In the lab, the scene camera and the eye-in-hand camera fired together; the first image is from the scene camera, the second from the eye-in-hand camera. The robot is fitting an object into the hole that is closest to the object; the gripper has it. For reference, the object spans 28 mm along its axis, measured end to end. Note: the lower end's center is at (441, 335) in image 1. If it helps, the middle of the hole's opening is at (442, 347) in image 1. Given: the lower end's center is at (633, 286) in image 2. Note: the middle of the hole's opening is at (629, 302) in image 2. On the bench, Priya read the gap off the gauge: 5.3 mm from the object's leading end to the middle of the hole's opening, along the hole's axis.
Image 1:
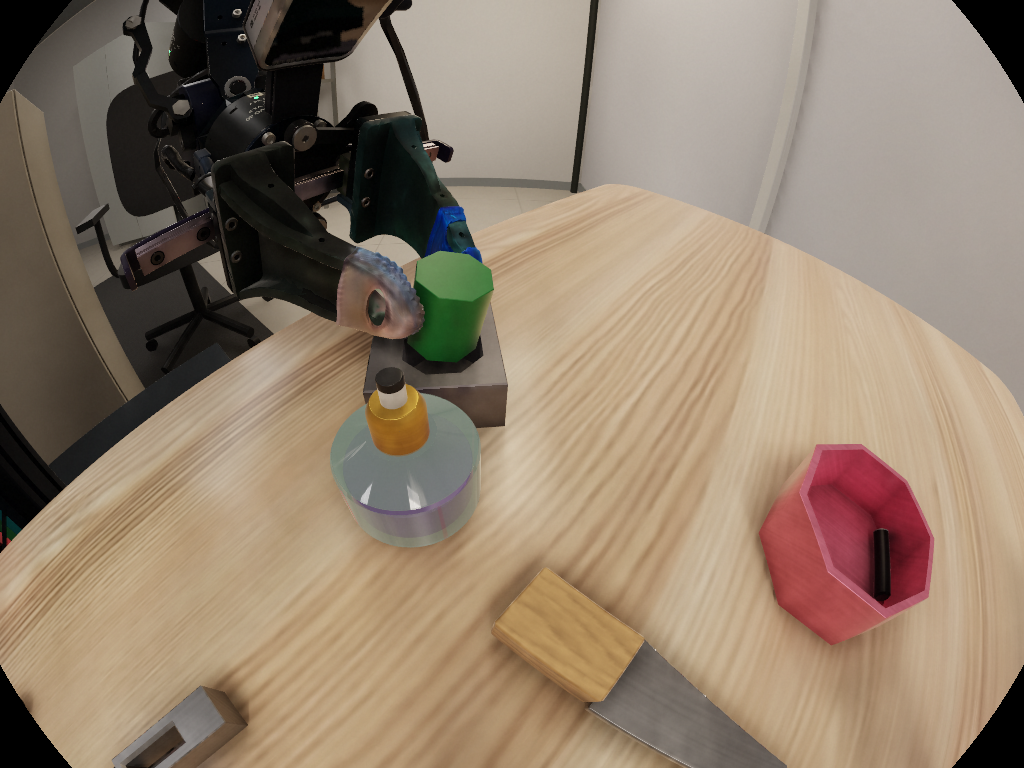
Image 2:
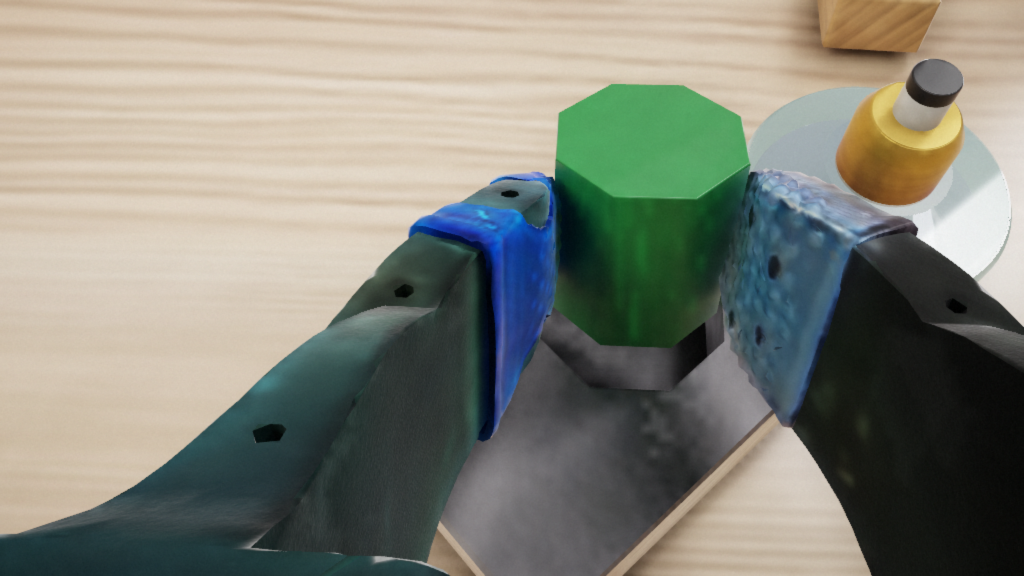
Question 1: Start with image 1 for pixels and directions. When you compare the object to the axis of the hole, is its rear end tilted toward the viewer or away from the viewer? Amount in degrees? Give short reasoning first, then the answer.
Lower end at (441, 335)
20 mm back along its center line: (450, 293)
If it were straight, that would be at (439, 286)
The difference has a component of 5.7 px toward the viewer
At about 1.51 px/mm, that's 5.7 / 1.51 = 3.8 mm
Its rear end leans asin(3.8 / 20) = 11° that way, so its lower end points away from the viewer
Final answer: 11° toward

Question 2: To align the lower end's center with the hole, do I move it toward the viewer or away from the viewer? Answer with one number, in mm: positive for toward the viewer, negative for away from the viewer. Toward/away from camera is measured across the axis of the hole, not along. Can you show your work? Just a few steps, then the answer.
Image 1: lower end at (441, 335), hole at (442, 347)
Image 2: lower end at (633, 286), hole at (629, 302)
Let g be the gap along the axis, d the offset away from image 1's camera, and s the offset to the right in image 1
s ≈ -0.1 mm
In image 1 it looks 4.1 mm out along the axis: 0.79 g + 0.61 d = 4.1
In image 2 it looks 2.5 mm out along the axis: 0.46 g - 0.72 d + 0.51 s = 2.5
Solving: g = 5.3 mm, d = -0.2 mm
Final answer: -0.2
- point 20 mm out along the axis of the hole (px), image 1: (439, 300)
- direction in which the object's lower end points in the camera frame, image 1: [-0.27, 0.59, 0.76]
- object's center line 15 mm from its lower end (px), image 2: (641, 212)
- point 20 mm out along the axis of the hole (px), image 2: (640, 235)
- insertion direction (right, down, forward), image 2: [0.04, 0.47, 0.88]
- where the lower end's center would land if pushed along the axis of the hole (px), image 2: (630, 302)
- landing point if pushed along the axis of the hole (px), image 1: (442, 347)

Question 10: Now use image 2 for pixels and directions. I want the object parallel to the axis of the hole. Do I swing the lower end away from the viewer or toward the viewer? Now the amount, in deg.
15° away

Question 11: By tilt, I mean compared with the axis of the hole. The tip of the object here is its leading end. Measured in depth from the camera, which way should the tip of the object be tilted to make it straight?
Away from the camera
